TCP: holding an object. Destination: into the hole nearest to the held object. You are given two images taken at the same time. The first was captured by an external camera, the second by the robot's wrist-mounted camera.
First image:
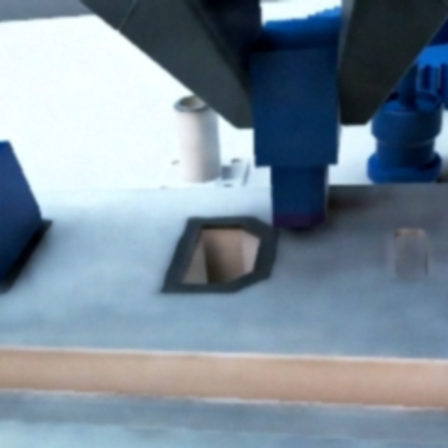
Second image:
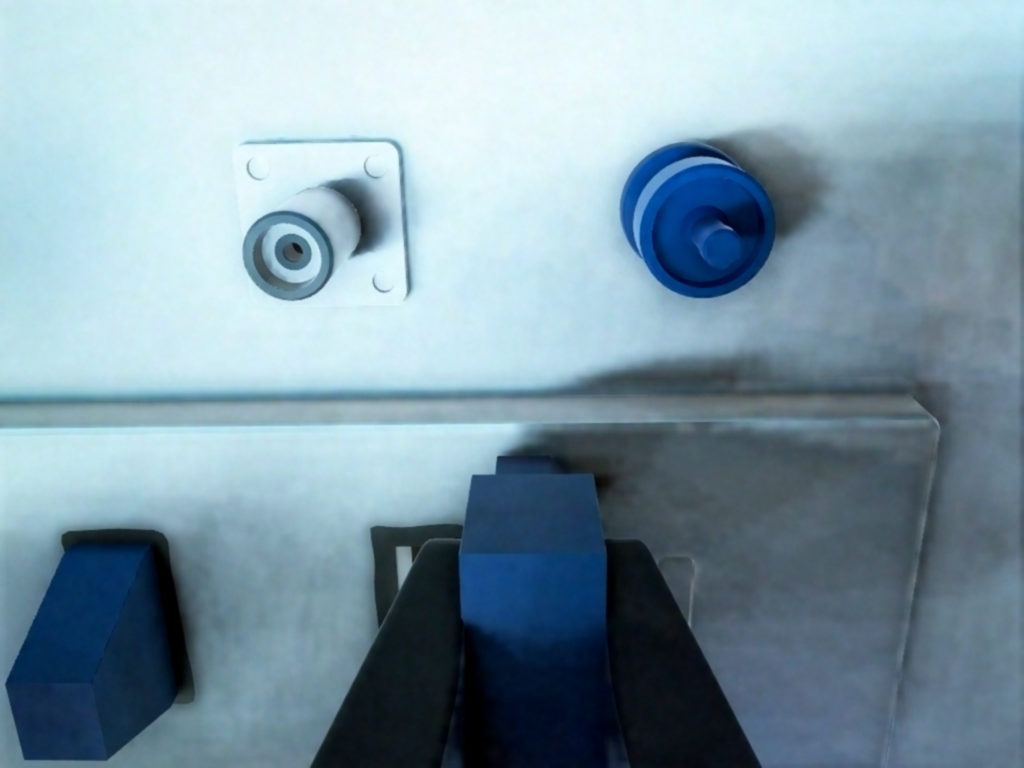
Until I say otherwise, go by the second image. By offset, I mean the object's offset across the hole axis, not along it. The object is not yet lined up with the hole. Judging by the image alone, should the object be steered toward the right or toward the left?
Toward the left
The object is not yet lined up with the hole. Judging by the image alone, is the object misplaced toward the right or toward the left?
Toward the right
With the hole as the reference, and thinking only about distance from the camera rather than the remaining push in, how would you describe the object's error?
Closer to the camera than the target
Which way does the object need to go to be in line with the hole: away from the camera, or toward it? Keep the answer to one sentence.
It needs to go away from the camera.
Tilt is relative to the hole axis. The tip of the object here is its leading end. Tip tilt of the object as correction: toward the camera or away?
As correction, the tip should be tilted 4° toward the camera.
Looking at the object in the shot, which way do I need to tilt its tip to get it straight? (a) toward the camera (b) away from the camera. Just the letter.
a
